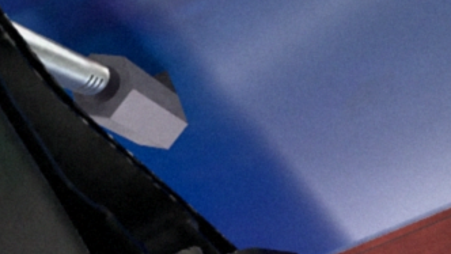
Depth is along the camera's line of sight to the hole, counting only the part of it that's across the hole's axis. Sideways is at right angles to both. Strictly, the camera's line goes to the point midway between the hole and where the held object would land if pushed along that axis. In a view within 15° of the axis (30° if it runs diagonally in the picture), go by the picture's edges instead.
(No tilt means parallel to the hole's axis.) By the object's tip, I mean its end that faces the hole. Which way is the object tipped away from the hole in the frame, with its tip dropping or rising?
rising
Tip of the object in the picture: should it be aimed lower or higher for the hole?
lower
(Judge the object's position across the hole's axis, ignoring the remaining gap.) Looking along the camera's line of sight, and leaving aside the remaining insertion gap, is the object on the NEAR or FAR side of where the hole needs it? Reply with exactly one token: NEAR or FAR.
NEAR
